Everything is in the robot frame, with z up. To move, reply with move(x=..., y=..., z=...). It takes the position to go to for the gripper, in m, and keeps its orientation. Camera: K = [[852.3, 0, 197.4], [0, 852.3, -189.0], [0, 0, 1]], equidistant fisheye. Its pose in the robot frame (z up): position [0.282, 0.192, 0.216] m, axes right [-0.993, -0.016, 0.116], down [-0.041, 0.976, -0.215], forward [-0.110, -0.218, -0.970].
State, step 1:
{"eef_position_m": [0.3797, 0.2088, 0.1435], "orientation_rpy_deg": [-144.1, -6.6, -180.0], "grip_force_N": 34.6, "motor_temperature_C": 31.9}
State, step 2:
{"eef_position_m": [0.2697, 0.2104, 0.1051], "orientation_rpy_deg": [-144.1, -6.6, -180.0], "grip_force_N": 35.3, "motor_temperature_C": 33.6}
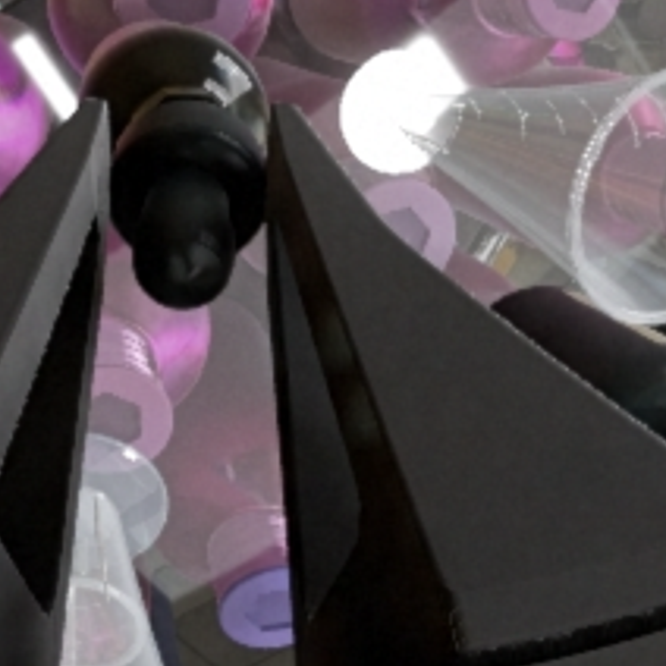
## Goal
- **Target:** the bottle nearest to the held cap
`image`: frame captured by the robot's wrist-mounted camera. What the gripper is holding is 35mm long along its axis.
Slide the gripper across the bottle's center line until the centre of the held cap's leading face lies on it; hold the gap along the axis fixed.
move(x=0.2692, y=0.2082, z=0.1051)
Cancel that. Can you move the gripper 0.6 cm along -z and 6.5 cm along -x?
move(x=0.2047, y=0.2104, z=0.0991)
